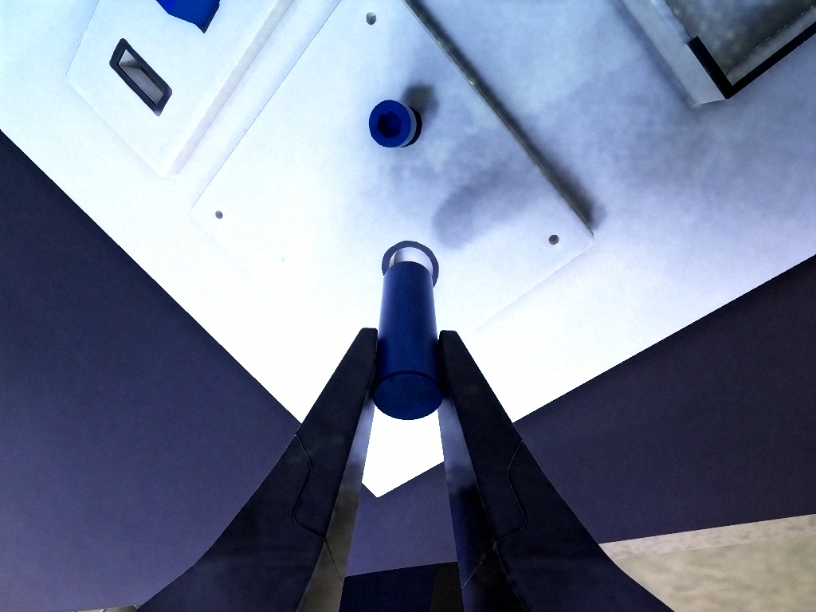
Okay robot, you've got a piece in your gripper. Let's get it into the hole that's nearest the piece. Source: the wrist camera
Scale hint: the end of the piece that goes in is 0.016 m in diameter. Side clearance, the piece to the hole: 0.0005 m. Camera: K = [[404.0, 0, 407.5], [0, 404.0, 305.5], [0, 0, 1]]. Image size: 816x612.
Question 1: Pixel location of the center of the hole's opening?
(410,269)
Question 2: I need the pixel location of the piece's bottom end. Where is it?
(407,282)
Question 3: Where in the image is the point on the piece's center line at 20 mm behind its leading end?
(407,319)
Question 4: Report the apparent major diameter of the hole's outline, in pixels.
46
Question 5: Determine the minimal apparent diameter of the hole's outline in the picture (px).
42
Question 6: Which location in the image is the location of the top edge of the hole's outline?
(410,247)
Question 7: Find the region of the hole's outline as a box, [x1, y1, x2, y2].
[388, 247, 432, 291]
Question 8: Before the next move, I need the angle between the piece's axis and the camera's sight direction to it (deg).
32
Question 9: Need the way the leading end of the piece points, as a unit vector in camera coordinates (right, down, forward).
[0.01, -0.57, 0.82]
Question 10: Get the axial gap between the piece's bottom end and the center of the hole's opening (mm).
20.9
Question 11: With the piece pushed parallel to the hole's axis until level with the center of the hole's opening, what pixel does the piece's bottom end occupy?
(420,263)
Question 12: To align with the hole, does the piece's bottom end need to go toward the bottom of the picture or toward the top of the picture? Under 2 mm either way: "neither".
Down
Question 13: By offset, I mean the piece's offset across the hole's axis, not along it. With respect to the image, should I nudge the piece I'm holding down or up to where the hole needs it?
down
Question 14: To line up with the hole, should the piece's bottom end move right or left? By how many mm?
3.8 mm left
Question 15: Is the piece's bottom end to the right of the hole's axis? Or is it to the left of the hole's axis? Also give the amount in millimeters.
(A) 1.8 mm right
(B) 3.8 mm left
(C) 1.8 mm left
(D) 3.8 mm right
D
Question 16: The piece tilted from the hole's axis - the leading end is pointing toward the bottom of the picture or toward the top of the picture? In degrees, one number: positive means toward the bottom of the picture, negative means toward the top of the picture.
-12
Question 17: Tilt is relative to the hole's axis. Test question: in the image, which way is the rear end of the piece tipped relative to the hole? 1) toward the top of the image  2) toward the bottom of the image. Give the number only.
2
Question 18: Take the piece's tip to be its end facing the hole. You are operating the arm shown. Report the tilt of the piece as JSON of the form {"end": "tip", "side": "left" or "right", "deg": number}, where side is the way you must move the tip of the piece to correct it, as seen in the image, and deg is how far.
{"end": "tip", "side": "right", "deg": 12}
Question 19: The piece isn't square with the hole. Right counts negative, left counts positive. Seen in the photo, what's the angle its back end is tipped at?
-12°
